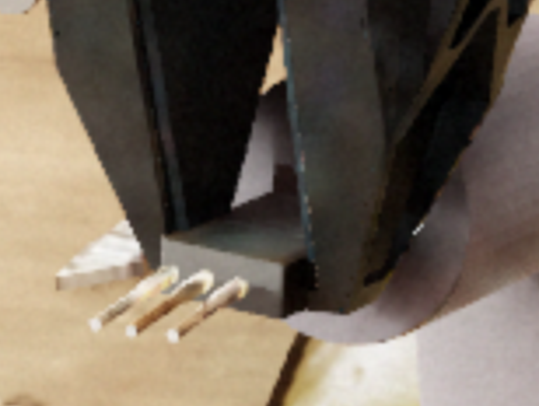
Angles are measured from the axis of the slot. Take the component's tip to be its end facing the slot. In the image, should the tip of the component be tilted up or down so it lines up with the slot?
down
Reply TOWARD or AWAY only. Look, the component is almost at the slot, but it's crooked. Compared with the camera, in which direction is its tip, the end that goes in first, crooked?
TOWARD
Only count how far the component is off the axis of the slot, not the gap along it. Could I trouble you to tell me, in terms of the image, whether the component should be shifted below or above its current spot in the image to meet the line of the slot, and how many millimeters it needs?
Above, 1 mm
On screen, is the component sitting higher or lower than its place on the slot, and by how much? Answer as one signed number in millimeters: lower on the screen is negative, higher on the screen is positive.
-1 mm
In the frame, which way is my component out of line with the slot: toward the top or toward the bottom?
bottom
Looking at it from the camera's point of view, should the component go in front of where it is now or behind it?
front
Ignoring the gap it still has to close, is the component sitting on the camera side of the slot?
No
